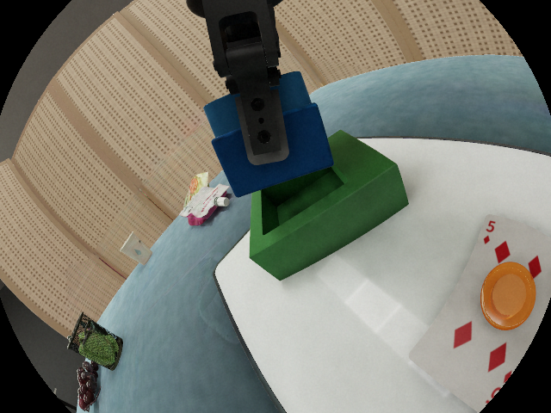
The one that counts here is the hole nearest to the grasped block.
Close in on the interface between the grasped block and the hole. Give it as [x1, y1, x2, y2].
[180, 110, 360, 290]
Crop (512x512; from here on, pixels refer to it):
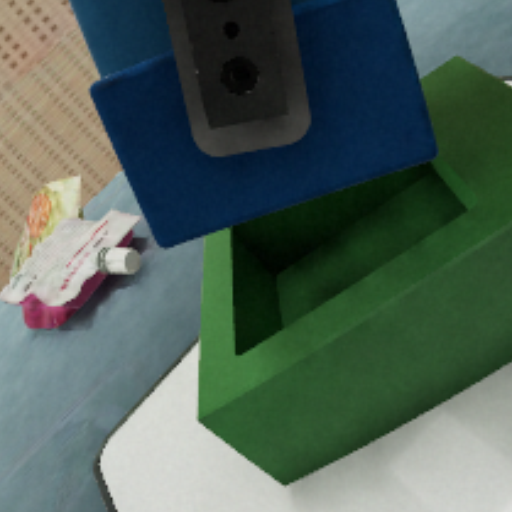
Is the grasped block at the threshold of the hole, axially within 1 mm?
no
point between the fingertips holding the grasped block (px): (254, 107)
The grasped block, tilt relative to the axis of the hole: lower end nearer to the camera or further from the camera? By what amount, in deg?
5 deg nearer
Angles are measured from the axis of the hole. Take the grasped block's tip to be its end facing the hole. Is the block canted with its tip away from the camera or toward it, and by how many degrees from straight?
Tip toward the camera, 5°
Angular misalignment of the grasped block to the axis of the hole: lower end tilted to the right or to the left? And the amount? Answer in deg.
18 deg left
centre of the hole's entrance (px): (329, 216)
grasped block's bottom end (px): (290, 165)
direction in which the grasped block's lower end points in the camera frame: [0.33, 0.84, 0.43]
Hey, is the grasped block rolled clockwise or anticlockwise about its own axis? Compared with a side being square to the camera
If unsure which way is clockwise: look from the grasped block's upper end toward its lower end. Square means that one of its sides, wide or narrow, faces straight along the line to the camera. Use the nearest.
clockwise
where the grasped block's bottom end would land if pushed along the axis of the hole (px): (329, 215)
